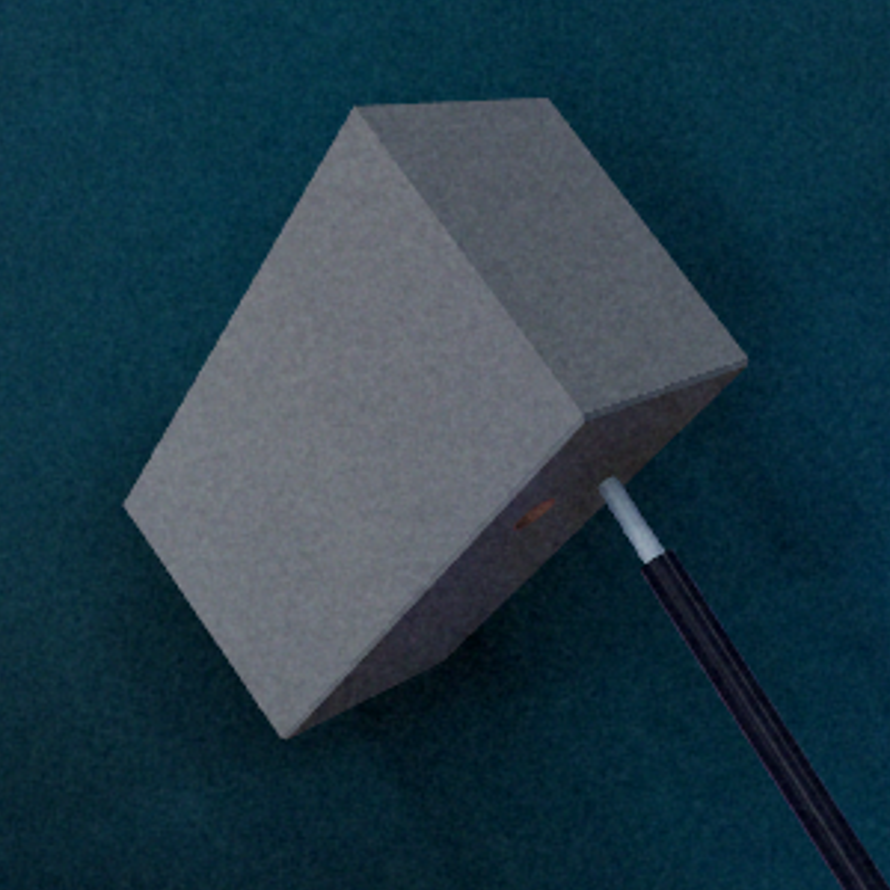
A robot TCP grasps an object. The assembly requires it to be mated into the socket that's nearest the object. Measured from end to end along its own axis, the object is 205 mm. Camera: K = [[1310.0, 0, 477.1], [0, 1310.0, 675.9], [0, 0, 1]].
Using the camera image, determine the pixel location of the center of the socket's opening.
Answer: (534,514)
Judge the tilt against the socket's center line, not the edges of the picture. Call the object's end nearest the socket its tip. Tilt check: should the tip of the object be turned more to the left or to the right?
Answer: left
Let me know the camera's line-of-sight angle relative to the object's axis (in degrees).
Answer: 78°
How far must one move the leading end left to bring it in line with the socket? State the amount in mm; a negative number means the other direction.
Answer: 8.3
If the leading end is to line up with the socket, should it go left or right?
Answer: left
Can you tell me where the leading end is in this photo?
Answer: (606,482)
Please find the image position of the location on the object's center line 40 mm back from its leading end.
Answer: (810,800)
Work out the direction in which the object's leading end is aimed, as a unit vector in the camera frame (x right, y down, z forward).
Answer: [-0.52, -0.85, 0.13]
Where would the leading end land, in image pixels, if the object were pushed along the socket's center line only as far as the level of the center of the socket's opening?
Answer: (597,469)
